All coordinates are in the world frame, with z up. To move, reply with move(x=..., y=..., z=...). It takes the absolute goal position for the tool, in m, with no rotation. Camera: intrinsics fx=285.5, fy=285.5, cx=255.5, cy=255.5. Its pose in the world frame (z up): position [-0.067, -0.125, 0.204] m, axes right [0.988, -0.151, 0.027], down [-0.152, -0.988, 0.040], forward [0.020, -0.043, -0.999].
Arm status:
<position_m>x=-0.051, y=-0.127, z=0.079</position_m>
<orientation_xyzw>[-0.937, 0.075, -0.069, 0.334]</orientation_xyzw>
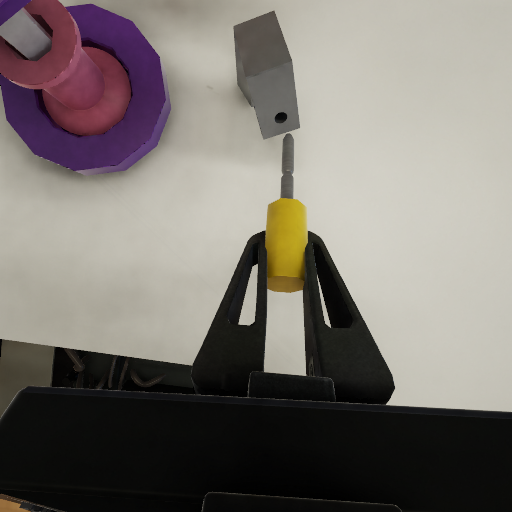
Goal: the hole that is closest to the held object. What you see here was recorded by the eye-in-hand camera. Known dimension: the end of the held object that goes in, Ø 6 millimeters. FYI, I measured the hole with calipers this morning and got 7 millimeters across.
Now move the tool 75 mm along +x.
move(x=0.024, y=-0.127, z=0.079)
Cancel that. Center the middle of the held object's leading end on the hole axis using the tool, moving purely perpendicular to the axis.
move(x=-0.053, y=-0.126, z=0.080)
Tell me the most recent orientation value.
[-0.937, 0.075, -0.069, 0.334]
